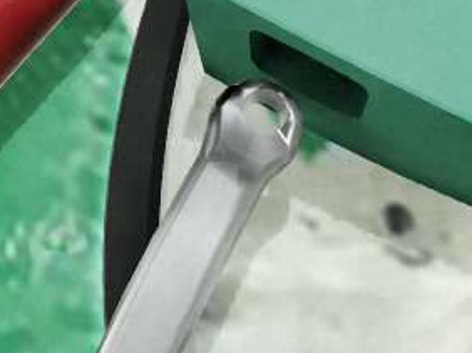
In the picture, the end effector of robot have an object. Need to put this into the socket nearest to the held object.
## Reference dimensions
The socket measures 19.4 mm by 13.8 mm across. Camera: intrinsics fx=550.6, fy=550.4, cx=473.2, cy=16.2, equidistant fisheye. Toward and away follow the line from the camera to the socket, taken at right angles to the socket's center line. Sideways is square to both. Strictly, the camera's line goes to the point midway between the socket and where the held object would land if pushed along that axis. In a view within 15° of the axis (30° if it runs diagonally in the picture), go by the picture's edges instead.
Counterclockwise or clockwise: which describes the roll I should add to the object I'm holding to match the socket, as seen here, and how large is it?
Counterclockwise, 10°.

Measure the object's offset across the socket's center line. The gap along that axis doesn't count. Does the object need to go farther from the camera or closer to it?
Closer to the camera, by 4.3 mm.

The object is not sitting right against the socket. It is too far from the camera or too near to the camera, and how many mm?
Too far from the camera, by 4.3 mm.

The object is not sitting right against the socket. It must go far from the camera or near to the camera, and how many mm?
Near to the camera, by 4.3 mm.

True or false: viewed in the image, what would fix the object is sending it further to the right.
True

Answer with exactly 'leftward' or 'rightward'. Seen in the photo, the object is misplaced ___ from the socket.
leftward
